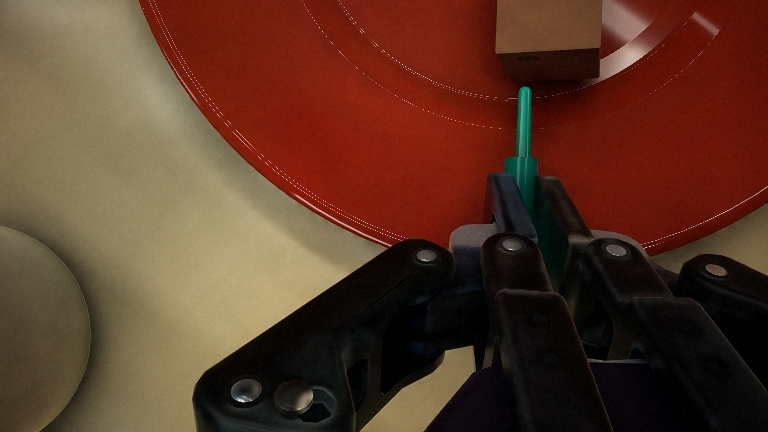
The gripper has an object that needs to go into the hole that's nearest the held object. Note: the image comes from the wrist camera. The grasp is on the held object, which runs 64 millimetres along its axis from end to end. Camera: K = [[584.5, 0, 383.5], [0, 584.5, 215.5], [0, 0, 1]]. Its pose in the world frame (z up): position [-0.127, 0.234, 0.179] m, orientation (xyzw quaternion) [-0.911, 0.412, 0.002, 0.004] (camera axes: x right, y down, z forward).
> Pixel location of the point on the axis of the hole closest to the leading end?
(526, 89)

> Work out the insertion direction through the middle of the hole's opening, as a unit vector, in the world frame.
[0.78, 0.63, 0.00]

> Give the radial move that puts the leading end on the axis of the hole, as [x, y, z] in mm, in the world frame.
[0.6, -0.8, -2.1]

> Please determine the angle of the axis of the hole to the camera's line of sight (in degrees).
74.5

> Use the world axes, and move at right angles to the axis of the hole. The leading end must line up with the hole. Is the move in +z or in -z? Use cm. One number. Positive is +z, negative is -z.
-0.2

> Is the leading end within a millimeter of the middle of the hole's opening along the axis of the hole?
no

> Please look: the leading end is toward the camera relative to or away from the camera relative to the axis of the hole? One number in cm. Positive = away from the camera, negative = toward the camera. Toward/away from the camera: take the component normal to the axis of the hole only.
-0.2

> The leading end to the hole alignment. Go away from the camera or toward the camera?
away

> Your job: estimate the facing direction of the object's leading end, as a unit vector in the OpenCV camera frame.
[0.05, -0.99, 0.11]

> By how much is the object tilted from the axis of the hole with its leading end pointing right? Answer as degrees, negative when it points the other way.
-0.6

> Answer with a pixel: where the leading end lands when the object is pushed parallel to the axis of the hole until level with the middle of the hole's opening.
(526, 56)

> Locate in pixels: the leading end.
(525, 87)

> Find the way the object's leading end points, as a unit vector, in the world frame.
[0.78, 0.62, -0.10]

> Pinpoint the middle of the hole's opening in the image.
(528, 58)

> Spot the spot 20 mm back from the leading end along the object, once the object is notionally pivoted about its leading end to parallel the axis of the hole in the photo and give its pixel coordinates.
(522, 154)

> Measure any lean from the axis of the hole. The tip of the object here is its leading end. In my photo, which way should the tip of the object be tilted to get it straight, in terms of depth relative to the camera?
Toward the camera

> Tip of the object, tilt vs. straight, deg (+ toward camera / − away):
-5.9°
